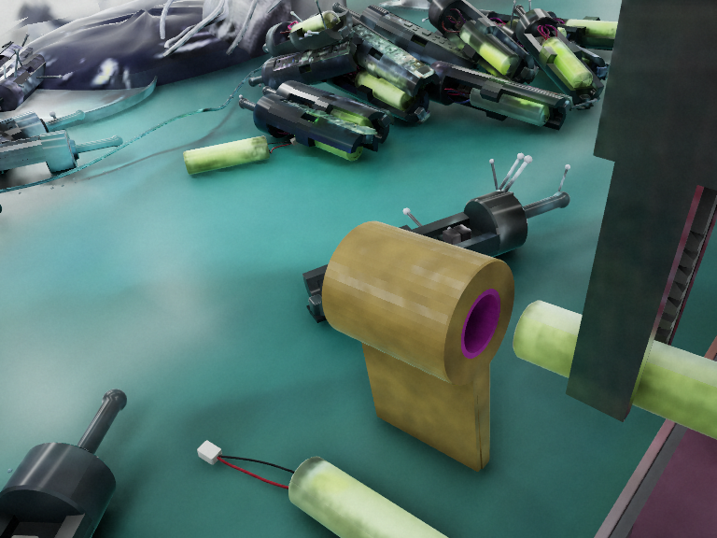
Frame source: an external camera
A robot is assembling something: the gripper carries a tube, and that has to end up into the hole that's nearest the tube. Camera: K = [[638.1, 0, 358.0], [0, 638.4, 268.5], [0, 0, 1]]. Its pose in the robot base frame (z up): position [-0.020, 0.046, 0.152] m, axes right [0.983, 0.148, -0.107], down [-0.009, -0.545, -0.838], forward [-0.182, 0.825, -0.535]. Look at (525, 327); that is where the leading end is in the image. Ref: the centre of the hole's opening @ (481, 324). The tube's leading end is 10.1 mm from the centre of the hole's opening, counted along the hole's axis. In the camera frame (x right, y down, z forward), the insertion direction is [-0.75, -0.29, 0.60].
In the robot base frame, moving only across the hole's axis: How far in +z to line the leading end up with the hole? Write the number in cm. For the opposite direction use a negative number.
-0.1
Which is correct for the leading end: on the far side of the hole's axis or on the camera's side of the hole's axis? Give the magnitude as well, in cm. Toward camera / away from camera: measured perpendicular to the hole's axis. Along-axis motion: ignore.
far side, 0.2 cm
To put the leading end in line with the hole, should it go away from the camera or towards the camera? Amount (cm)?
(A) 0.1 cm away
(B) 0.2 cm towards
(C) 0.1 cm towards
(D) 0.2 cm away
B
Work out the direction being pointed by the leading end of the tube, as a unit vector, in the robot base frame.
[-0.85, 0.53, 0.01]
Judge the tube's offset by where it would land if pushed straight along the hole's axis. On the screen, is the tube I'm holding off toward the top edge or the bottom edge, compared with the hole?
top
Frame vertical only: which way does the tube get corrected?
Toward the bottom
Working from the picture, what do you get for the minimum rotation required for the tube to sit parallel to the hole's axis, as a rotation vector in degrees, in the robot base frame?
[0, 0, 0]
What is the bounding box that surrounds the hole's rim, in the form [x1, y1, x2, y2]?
[464, 294, 497, 353]
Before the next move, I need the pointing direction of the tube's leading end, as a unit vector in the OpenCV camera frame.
[-0.75, -0.29, 0.59]
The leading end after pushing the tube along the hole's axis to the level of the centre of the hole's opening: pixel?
(488, 313)
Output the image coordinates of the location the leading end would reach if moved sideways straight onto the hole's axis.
(518, 338)
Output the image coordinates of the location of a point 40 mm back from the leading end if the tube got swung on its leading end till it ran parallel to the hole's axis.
(706, 395)
